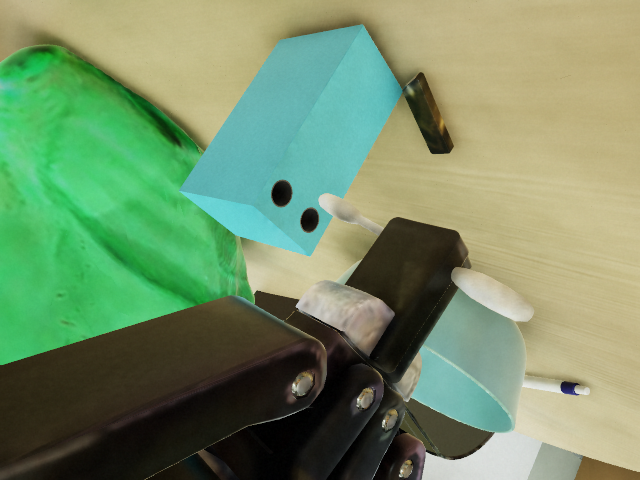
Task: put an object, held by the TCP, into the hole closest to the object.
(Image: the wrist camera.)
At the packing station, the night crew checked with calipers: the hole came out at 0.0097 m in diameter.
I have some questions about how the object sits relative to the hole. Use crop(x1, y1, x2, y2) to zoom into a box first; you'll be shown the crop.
crop(200, 100, 390, 290)
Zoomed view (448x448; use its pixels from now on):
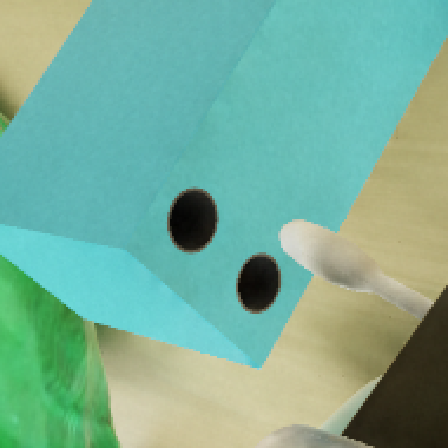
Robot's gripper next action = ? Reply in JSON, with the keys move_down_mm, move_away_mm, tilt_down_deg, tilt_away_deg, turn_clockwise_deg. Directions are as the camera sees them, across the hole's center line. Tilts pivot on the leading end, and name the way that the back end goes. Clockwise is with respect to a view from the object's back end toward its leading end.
{"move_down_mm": 0.5, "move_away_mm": 6.0, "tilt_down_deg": -12, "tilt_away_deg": 9, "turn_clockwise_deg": 0}
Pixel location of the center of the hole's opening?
[193, 220]
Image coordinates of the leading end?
[287, 232]
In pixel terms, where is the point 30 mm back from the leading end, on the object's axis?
[416, 304]
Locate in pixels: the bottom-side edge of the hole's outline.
[188, 250]
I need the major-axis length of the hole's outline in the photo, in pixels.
60 px
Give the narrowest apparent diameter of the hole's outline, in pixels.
46 px
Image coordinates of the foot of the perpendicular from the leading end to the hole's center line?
[315, 240]
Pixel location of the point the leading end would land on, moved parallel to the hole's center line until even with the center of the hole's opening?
[165, 212]
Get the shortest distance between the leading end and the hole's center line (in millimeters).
6.0 mm
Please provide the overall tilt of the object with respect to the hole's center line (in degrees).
15.2°
